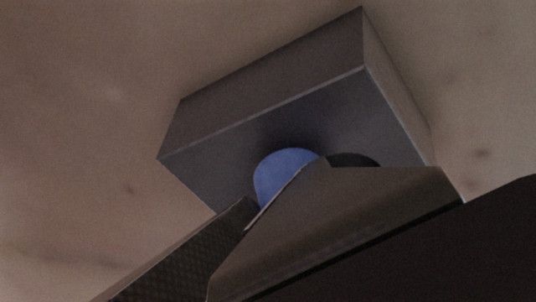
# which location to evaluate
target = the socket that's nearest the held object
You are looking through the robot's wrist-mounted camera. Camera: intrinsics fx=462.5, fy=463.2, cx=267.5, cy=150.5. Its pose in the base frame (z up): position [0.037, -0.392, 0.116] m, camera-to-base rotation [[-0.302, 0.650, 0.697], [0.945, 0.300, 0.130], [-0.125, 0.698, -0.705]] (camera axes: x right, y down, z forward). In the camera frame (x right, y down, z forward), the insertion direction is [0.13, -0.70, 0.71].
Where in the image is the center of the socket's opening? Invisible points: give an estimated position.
(347, 179)
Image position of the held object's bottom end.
(290, 176)
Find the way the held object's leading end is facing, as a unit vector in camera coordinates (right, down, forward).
[-0.10, -0.60, 0.79]
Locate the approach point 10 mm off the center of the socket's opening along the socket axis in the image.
(346, 208)
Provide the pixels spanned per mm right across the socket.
3.7
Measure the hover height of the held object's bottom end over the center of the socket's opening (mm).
4.7
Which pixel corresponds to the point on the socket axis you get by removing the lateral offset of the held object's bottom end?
(347, 192)
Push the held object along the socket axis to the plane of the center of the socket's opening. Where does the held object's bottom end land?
(291, 164)
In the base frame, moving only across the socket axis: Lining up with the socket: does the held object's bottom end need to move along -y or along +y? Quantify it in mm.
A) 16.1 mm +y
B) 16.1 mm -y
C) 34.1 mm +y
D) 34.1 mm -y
A
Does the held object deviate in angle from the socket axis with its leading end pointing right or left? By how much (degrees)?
13 degrees left
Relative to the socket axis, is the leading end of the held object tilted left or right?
Left
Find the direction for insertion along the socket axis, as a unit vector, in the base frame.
[0.00, 0.00, -1.00]
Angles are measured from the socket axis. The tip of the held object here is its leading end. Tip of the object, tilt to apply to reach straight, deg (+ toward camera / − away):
7°
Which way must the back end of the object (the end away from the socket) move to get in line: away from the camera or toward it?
Away from the camera
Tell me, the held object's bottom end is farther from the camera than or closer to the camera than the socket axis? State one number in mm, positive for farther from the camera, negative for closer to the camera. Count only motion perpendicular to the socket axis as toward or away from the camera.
-4.8
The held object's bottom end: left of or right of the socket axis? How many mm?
15.4 mm left
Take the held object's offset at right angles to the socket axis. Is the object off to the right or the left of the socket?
It's off to the left.
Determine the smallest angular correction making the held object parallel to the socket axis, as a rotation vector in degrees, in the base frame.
[10, 11, 0]
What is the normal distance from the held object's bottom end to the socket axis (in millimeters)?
16.1
